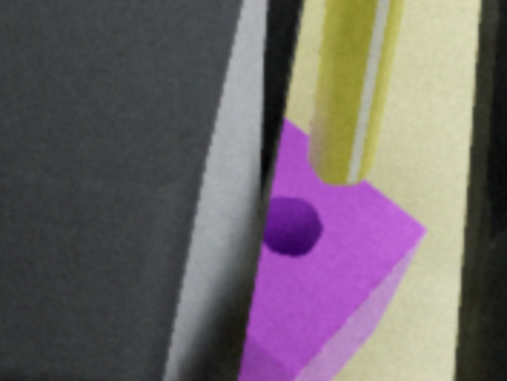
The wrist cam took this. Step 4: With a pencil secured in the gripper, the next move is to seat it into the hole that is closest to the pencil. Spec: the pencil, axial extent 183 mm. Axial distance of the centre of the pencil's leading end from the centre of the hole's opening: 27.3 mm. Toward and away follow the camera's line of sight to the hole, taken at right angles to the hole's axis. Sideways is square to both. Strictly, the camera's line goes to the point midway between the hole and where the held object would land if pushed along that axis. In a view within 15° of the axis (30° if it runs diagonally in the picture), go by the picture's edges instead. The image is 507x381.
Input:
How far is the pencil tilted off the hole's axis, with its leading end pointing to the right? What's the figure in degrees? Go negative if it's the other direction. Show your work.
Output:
Leading end at [340, 157]
30 mm back along its center line: [362, 20]
If it were straight, that would be at [399, 10]
The difference has a component of 31.0 px to the left
At about 10.15 px/mm, that's 31.0 / 10.15 = 3.1 mm
Its rear end leans asin(3.1 / 30) = 6° that way, so its leading end points to the right
Answer: 6

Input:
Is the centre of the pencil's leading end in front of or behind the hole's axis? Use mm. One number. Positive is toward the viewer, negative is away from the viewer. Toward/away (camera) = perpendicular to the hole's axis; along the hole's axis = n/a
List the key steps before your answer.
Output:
Leading end at [340, 157], hole at [288, 225]
Gap along the axis ≈ 27.3 mm
Pushed straight in, it lands at [298, 261]
Its miss has a component of 30.0 px toward the viewer
Scale that way ≈ 6.96 px/mm
Offset = 30.0 / 6.96 = 4.3 mm
Answer: 4.3

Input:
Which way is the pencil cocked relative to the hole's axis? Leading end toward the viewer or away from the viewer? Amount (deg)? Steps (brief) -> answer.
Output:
If it were straight, the pencil would be seen about 31° from end-on
It's seen about 27° from end-on
Its rear end leans 31 - 27 = 4° toward the viewer, so its leading end points away from the viewer
Answer: 4° away

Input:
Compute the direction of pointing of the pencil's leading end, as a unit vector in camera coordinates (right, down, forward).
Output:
[-0.01, 0.49, 0.87]

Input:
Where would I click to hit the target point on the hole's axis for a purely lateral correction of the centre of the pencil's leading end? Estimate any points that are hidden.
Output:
[328, 118]
